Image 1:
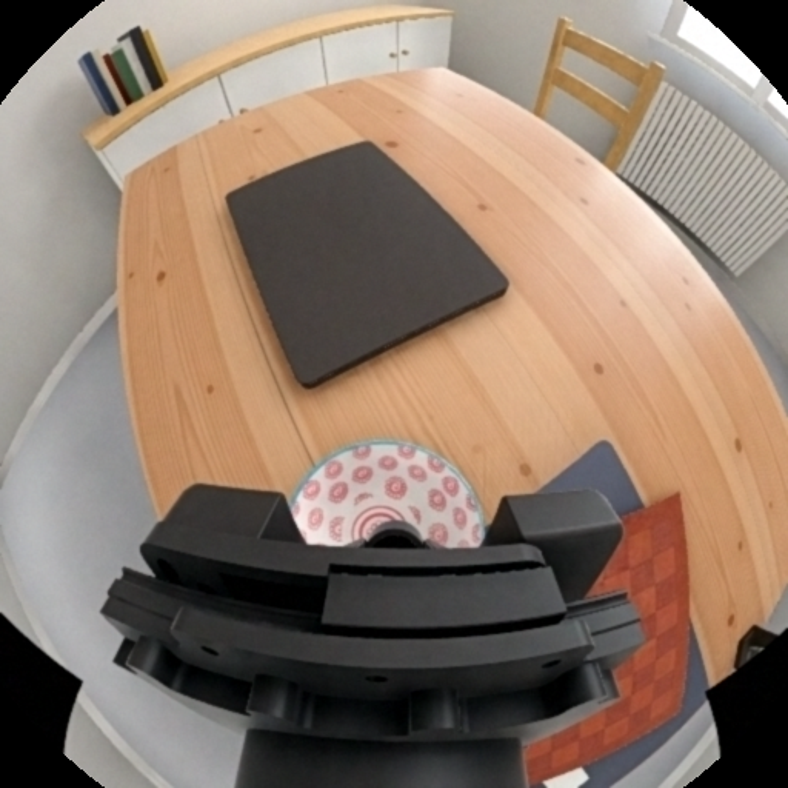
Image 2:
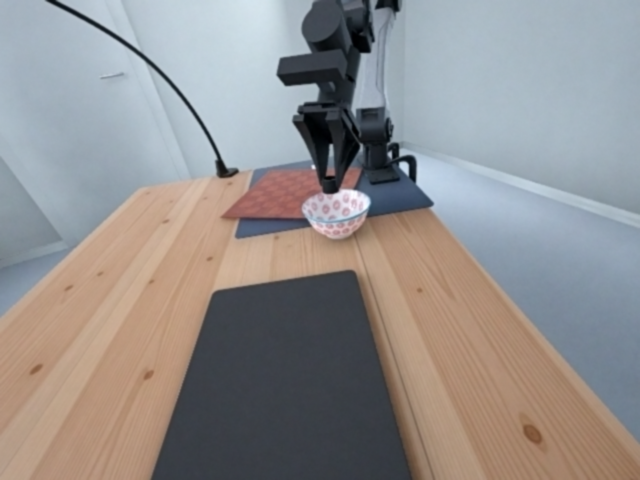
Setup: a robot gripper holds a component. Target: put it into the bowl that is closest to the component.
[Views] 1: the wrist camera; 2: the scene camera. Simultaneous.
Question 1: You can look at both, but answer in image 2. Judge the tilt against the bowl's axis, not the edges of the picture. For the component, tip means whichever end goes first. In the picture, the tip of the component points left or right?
left
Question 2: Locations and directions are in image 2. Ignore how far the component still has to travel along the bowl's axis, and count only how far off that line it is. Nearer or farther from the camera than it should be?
farther
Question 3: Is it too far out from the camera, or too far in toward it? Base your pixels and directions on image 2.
Too far out from the camera, 3.5 mm.
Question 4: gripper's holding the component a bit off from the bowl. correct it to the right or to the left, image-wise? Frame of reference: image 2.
to the right
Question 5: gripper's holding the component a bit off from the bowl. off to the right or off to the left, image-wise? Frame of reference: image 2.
to the left
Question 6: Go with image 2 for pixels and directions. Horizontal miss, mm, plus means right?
-6.5 mm
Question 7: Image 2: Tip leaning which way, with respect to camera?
Toward the camera.
